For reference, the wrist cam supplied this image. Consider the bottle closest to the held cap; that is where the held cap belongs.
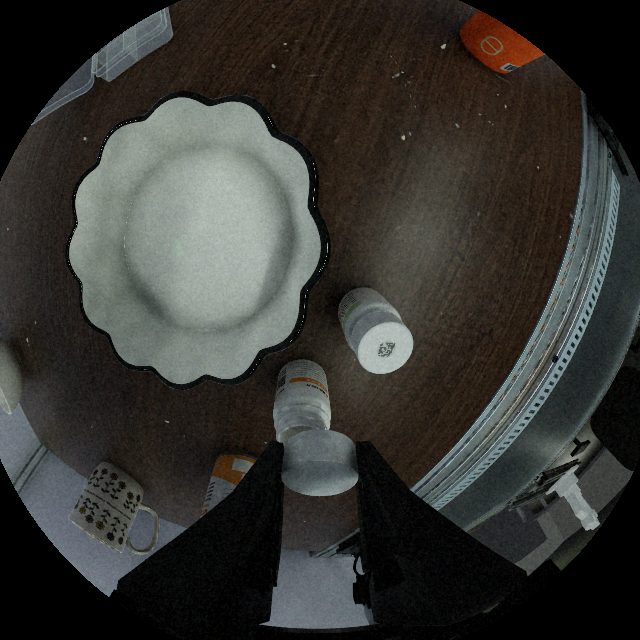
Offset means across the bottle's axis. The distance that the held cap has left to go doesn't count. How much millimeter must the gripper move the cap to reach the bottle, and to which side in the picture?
8 mm to the left
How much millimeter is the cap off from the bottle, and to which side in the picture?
8 mm to the right
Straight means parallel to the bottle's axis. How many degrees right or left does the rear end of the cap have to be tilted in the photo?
3° right.
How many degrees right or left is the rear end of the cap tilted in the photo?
3° left.
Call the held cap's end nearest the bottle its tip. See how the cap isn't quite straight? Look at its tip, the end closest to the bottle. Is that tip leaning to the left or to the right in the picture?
Right
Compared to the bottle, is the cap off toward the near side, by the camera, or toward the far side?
Toward the near side, 13 mm.
